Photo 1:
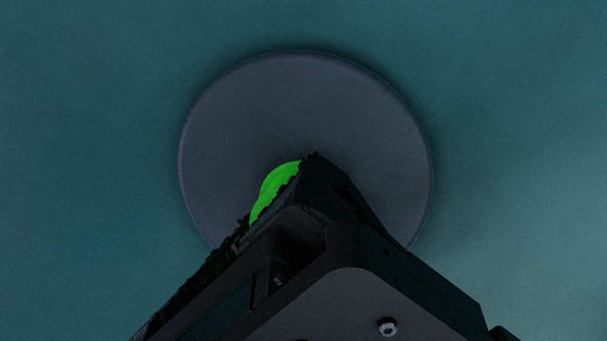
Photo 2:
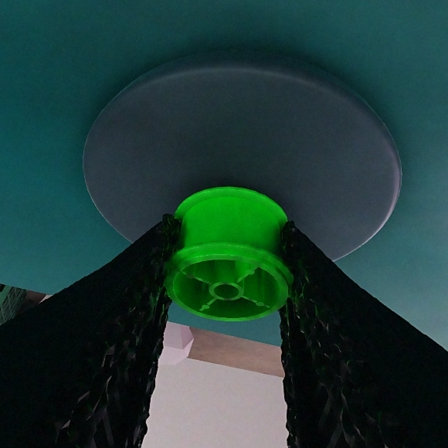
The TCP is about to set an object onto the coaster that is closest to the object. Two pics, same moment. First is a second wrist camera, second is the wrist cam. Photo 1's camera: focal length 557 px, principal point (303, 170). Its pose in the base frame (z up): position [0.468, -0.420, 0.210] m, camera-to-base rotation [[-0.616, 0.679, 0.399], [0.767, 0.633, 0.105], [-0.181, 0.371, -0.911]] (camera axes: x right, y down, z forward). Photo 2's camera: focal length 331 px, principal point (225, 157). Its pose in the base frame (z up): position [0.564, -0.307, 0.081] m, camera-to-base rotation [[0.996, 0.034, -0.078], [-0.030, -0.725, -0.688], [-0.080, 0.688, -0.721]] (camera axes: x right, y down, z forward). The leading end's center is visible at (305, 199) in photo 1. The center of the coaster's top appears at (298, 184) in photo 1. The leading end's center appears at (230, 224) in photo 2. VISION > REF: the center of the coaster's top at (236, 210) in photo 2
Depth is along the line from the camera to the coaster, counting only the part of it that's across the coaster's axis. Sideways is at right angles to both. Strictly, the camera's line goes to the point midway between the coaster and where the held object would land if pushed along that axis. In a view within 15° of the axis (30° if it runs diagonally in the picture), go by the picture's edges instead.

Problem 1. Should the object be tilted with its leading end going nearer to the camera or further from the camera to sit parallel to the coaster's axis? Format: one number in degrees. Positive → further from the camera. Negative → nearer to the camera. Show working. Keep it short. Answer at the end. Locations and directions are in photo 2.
If it were straight, the object would be seen about 55° from end-on
It's seen about 50° from end-on
Its tail end leans 55 - 50 = 5° nearer to the camera, so its leading end points further from the camera
=> -5
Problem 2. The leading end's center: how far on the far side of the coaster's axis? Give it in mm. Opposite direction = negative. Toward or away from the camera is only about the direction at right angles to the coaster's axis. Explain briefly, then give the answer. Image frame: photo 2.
Photo 2: leading end at (230, 224), coaster at (236, 210)
Photo 1: leading end at (305, 199), coaster at (298, 184)
Let g be the gap along the axis, d the offset away from photo 2's camera, and s the offset to the right in photo 2
s ≈ -1.3 mm
In photo 2 it looks 4.4 mm out along the axis: 0.79 g + 0.61 d = 4.4
In photo 1 it looks 4.7 mm across the axis (right is positive): -0.95 d - 0.32 s = 4.7
Solving: g = 9.1 mm, d = -4.5 mm
=> -4.5
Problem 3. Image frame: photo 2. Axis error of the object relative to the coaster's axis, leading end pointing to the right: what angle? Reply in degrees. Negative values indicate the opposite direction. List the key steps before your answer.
Leading end at (230, 224)
20 mm back along its center line: (226, 285)
If it were straight, that would be at (225, 288)
The difference has a component of 1.0 px to the right
At about 3.9 px/mm, that's 1.0 / 3.9 = 0.3 mm
Its tail end leans asin(0.3 / 20) = 1° that way, so its leading end points to the left
=> -1
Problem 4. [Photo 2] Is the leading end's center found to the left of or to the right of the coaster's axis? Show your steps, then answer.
Leading end at (230, 224), coaster at (236, 210)
Gap along the axis ≈ 9.0 mm
Pushed straight on, it lands at (232, 201)
Its miss has a component of 4.0 px to the left
Scale that way ≈ 3.06 px/mm
Offset = 4.0 / 3.06 = 1.3 mm
=> Left
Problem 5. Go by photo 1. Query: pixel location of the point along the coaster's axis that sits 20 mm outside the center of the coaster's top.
(288, 206)
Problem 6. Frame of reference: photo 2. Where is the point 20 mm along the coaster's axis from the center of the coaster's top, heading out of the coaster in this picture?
(232, 265)
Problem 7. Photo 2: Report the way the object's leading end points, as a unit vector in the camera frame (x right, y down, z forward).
[0.06, -0.62, 0.78]
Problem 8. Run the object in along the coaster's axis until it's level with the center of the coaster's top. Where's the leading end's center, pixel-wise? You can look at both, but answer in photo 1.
(309, 190)
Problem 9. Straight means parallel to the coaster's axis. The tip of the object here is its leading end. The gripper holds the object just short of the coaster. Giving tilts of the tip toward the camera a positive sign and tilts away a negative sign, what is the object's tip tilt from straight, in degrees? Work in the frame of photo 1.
+3°
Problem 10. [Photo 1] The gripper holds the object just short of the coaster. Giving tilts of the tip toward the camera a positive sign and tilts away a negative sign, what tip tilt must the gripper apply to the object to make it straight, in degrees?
-3°
